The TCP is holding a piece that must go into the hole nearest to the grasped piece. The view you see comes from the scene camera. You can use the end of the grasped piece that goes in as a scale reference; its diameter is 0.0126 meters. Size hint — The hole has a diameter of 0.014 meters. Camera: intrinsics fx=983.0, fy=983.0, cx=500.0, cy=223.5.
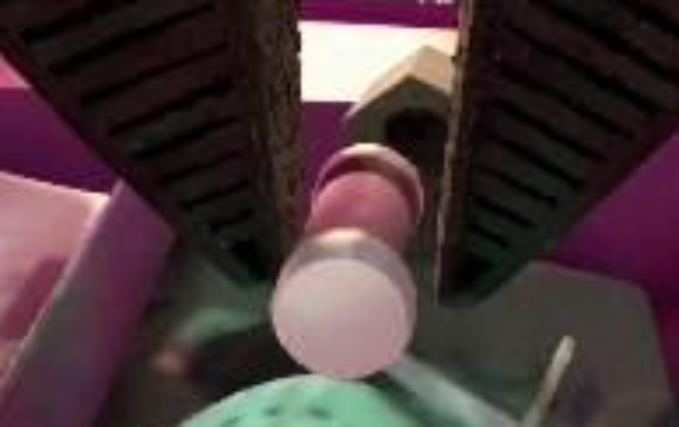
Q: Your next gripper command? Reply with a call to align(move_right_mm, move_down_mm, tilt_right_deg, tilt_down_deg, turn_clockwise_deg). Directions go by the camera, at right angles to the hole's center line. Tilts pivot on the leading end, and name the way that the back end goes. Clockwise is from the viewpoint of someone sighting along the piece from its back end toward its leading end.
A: align(3.1, 2.3, 0, -1, 0)
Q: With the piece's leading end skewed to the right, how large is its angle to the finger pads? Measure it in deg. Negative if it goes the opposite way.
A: 3
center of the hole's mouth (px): (416, 154)
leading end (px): (370, 193)
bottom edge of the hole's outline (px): (417, 199)
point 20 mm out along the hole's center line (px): (405, 187)
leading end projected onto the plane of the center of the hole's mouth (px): (395, 138)
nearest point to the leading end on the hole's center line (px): (397, 212)
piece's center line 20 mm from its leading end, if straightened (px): (347, 245)
